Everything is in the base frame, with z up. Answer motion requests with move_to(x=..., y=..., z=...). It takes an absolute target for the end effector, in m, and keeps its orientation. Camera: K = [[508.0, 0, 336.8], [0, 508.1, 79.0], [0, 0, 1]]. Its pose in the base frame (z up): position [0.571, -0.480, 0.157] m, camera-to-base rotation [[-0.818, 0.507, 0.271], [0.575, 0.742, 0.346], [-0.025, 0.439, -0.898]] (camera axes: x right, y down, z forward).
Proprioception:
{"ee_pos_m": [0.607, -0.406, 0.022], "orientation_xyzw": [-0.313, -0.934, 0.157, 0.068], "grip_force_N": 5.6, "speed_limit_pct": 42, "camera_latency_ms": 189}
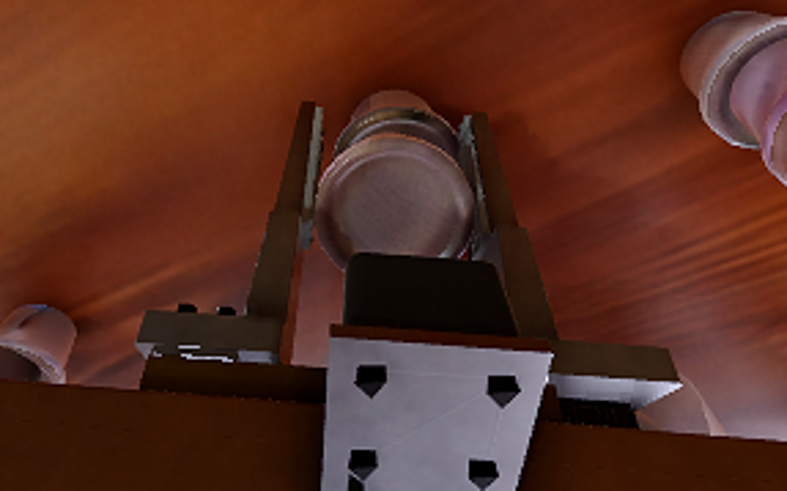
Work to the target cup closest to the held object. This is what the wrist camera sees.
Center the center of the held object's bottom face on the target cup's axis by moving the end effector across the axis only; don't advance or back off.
move_to(x=0.604, y=-0.404, z=0.022)

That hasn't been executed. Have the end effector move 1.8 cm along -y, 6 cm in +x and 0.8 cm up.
move_to(x=0.667, y=-0.424, z=0.030)
